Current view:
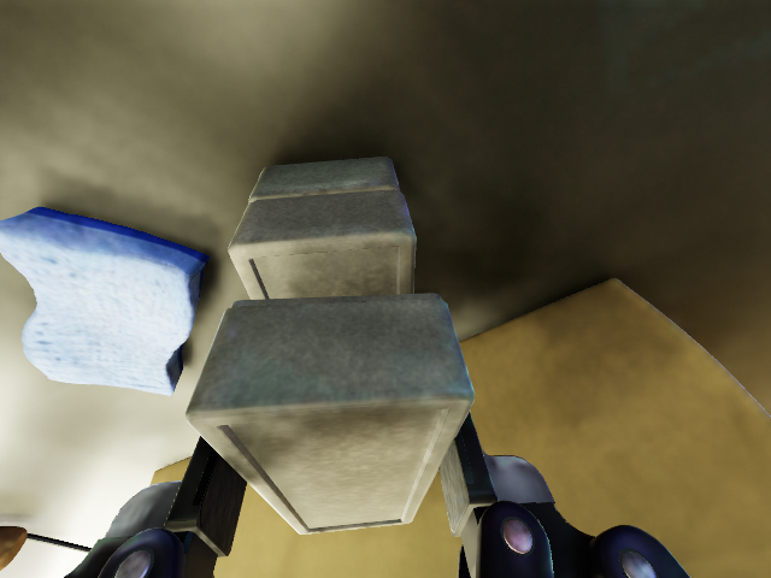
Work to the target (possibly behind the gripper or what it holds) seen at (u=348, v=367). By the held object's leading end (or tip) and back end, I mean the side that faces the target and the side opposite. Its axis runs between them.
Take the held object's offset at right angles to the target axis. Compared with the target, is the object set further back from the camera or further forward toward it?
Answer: Further back
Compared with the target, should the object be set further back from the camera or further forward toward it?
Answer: Further forward
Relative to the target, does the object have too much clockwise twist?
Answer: Yes.
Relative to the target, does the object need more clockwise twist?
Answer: No.
